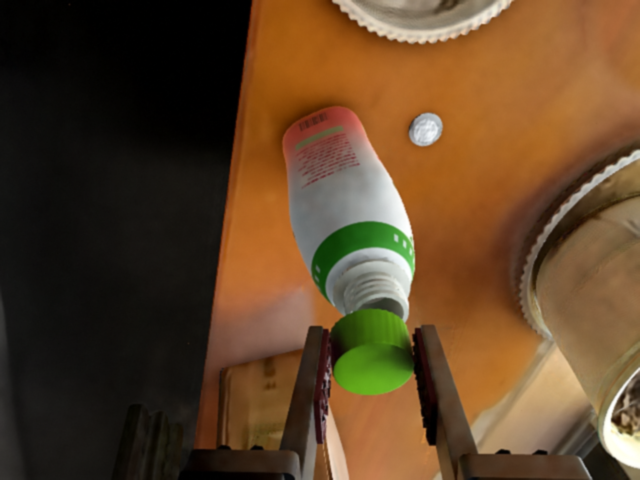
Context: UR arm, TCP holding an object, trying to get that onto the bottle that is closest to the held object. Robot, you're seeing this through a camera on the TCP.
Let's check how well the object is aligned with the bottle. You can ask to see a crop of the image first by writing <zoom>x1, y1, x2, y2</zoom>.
<zoom>290, 220, 440, 370</zoom>
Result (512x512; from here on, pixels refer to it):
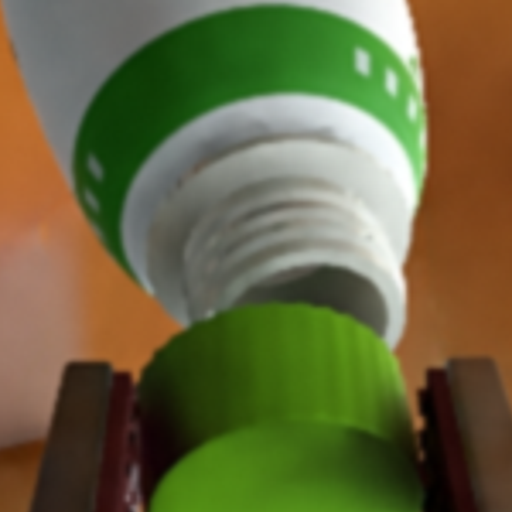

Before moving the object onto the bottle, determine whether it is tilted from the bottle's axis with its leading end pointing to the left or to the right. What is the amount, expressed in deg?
right, 4.3°

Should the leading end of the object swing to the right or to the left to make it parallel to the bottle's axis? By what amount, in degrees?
left, 4.3°

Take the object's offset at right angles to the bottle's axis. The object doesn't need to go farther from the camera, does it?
No, it doesn't.

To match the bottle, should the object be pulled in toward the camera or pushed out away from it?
Pulled in
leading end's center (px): (267, 400)
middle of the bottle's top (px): (304, 329)
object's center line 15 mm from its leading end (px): (284, 505)
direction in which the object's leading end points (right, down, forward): [-0.04, -0.58, 0.81]
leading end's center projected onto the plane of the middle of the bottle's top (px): (253, 350)
